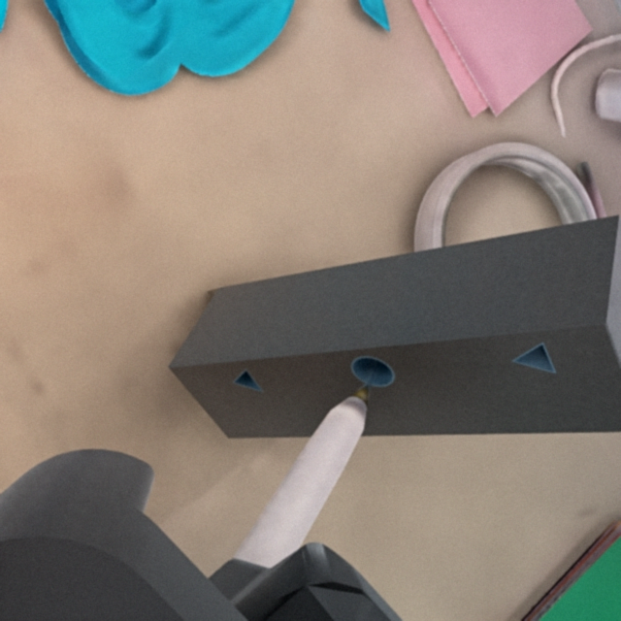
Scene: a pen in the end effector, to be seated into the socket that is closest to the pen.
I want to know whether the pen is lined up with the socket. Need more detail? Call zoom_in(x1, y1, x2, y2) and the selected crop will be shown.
zoom_in(250, 230, 520, 500)
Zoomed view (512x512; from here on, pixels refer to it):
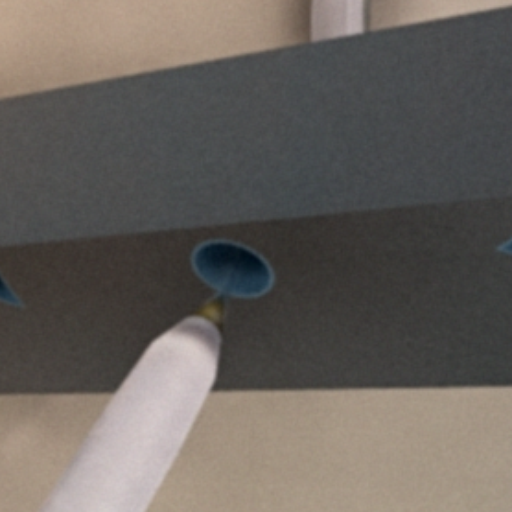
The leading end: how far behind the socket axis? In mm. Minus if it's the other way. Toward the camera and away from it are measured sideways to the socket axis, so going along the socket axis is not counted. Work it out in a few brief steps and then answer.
Leading end at [225, 291], socket at [232, 269]
Gap along the axis ≈ 7.5 mm
Pushed straight in, it lands at [240, 253]
Its miss has a component of 17.7 px toward the viewer
Scale that way ≈ 4.09 px/mm
Offset = 17.7 / 4.09 = 4.3 mm
=> -4.3
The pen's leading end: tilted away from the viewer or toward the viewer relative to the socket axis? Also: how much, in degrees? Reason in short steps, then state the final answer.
If it were straight, the pen would be seen about 54° from end-on
It's seen about 43° from end-on
Its tail end leans 54 - 43 = 11° toward the viewer, so its leading end points away from the viewer
=> away, 11 degrees
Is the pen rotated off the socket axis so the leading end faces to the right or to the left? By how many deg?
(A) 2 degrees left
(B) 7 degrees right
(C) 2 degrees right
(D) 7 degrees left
B
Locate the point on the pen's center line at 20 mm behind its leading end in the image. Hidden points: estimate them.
[172, 379]
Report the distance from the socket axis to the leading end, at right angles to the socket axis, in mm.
4.3 mm
